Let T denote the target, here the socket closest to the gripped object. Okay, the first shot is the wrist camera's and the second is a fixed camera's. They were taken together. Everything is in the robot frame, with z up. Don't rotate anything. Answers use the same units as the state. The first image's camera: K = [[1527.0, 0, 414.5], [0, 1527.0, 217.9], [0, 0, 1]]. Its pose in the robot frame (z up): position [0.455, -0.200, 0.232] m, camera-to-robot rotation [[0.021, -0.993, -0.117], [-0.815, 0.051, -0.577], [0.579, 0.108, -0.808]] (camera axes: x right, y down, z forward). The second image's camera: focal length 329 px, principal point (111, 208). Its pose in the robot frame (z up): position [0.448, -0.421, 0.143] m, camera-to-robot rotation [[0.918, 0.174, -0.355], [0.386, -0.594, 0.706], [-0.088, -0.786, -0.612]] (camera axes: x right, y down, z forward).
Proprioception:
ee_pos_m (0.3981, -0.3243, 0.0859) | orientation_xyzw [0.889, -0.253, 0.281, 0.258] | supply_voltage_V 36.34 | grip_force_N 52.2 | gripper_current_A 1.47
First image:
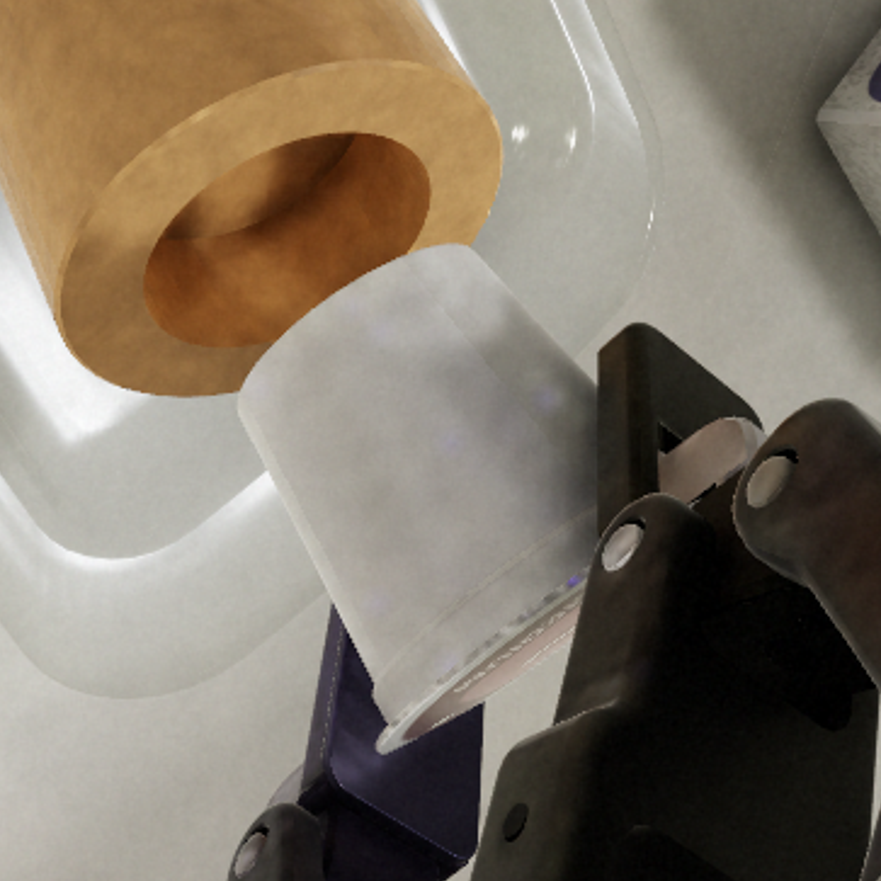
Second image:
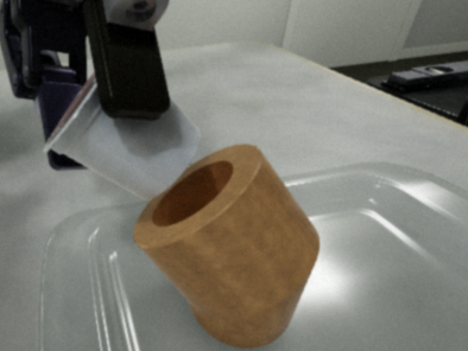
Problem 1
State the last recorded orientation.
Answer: [0.889, -0.253, 0.281, 0.258]
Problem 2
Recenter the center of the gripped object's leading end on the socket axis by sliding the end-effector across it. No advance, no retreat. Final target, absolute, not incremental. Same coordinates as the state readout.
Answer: (0.3969, -0.3228, 0.0850)
